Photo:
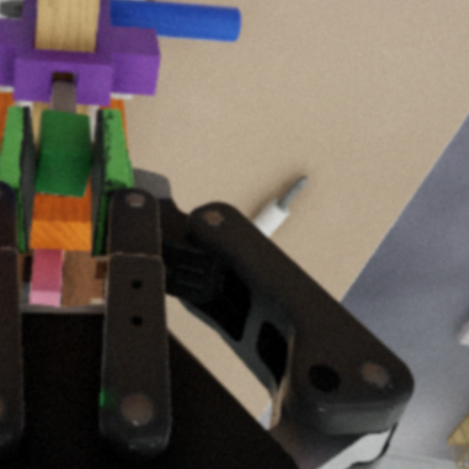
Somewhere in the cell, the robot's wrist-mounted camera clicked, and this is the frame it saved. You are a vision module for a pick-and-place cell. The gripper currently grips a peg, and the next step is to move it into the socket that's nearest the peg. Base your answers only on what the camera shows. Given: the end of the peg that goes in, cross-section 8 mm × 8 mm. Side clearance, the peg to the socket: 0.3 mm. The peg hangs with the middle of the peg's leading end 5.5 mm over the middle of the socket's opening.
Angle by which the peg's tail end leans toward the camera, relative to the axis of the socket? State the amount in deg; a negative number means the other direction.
3.3
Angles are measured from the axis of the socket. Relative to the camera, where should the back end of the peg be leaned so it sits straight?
Away from the camera
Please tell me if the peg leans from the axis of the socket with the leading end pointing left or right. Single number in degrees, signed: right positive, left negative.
-1.0
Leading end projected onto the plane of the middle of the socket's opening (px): (63, 78)
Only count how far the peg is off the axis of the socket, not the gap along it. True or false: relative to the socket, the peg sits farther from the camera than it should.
False
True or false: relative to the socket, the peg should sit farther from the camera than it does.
True
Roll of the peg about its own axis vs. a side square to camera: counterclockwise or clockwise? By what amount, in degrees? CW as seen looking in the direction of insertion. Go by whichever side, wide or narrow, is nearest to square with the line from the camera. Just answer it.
9.2 degrees clockwise
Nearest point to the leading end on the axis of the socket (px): (62, 91)
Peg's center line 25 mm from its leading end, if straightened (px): (61, 129)
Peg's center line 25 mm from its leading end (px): (62, 125)
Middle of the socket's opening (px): (62, 83)
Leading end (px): (62, 87)
